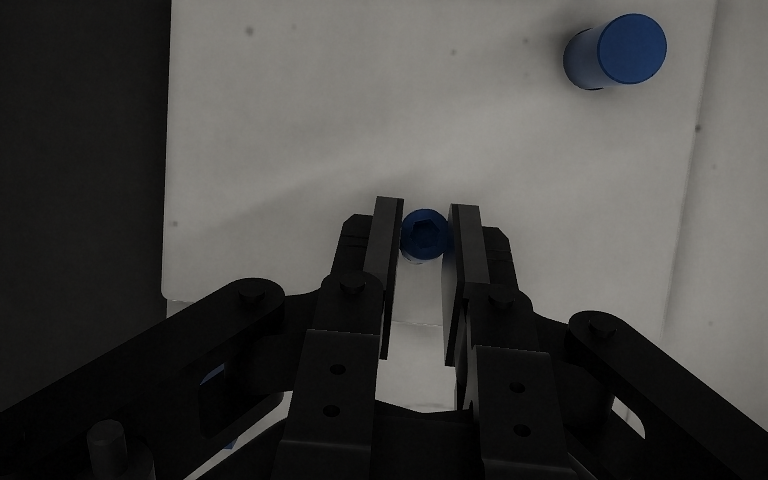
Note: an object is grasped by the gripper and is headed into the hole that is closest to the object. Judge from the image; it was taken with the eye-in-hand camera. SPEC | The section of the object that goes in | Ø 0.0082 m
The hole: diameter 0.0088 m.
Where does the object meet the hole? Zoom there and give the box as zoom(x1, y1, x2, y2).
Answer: zoom(360, 200, 470, 310)
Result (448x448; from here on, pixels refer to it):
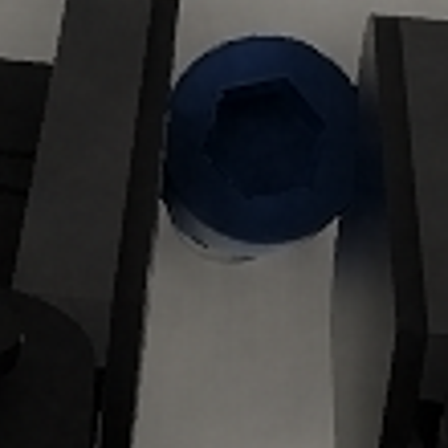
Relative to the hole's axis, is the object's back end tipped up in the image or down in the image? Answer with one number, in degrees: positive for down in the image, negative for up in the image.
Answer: -16
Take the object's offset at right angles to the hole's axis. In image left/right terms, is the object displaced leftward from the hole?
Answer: Yes
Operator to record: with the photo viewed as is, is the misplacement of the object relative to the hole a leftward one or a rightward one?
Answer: Leftward
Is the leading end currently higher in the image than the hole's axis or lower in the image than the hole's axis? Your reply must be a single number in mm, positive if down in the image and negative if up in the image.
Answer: -3
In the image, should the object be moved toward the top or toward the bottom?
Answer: Bottom
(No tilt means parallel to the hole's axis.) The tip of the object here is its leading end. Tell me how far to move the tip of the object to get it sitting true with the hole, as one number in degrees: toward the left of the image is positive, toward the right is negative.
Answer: -4°
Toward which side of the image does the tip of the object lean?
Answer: Left
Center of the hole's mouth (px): (229, 202)
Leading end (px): (222, 191)
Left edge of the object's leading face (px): (162, 190)
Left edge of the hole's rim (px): (167, 201)
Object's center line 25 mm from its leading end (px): (259, 152)
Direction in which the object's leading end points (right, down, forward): [-0.05, 0.11, 0.99]
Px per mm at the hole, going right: 13.8
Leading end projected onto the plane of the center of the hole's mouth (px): (220, 166)
